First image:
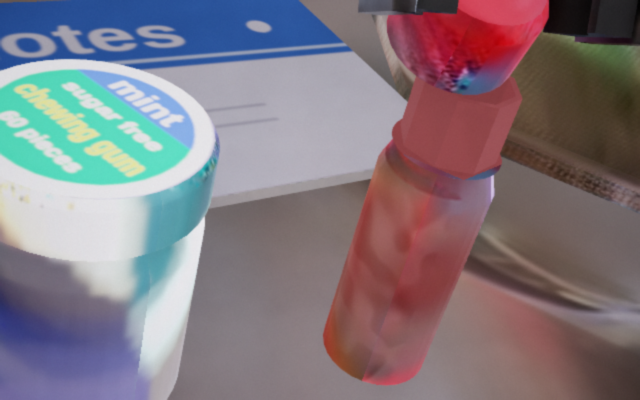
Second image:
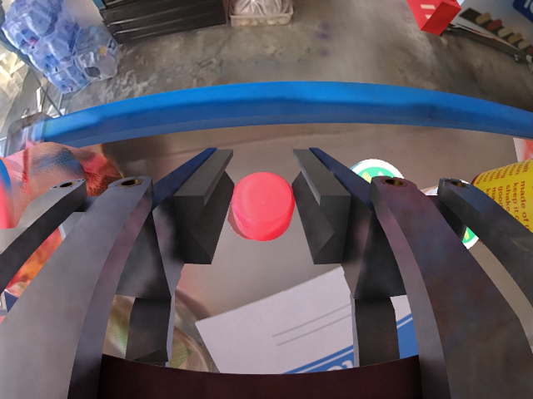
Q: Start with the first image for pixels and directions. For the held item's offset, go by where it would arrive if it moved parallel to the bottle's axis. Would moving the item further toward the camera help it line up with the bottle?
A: No
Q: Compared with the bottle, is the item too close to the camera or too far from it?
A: Too close
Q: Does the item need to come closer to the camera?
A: No.
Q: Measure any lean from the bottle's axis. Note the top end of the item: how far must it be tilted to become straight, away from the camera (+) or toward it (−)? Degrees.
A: 20°
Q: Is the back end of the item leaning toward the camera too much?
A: Yes
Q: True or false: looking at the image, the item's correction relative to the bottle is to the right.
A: True
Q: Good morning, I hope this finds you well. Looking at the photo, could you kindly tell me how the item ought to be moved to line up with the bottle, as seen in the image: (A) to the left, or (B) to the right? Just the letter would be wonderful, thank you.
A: B
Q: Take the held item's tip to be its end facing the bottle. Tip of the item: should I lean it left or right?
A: Right.
